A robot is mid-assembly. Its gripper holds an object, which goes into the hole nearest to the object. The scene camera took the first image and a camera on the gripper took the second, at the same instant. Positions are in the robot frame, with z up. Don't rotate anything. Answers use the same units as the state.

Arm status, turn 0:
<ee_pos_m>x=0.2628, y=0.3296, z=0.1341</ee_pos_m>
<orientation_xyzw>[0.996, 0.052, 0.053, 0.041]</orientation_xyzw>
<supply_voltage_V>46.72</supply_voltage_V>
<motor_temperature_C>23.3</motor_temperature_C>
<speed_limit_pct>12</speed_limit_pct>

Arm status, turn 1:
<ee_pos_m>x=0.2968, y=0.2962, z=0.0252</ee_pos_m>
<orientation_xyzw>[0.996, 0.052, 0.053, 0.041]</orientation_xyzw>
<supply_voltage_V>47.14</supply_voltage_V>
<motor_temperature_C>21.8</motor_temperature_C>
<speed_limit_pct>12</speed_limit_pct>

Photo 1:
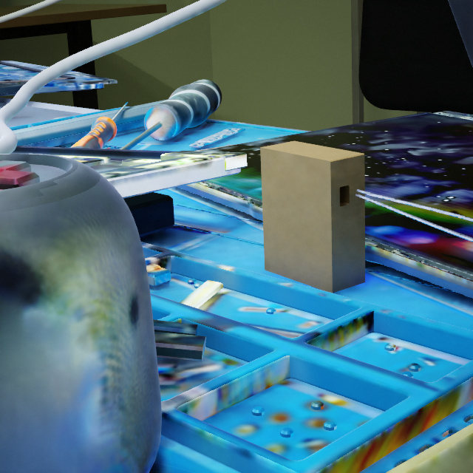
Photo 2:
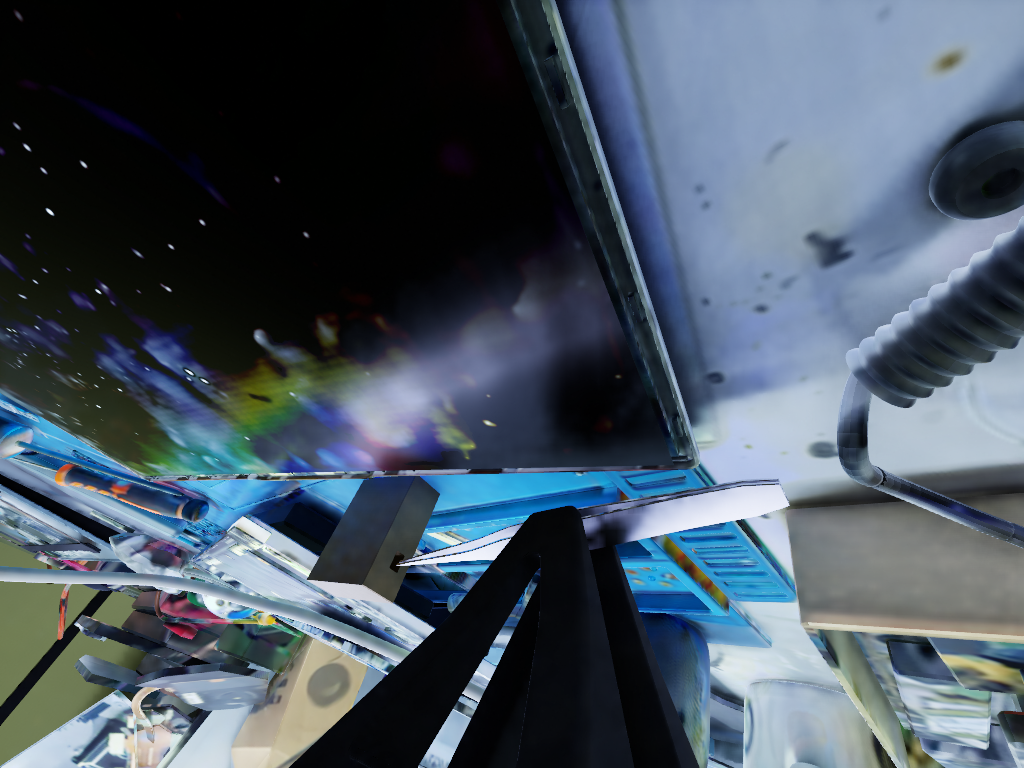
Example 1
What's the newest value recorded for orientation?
[0.996, 0.052, 0.053, 0.041]
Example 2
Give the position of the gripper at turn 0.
x=0.2628, y=0.3296, z=0.1341
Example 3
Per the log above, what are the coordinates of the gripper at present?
x=0.2968, y=0.2962, z=0.0252
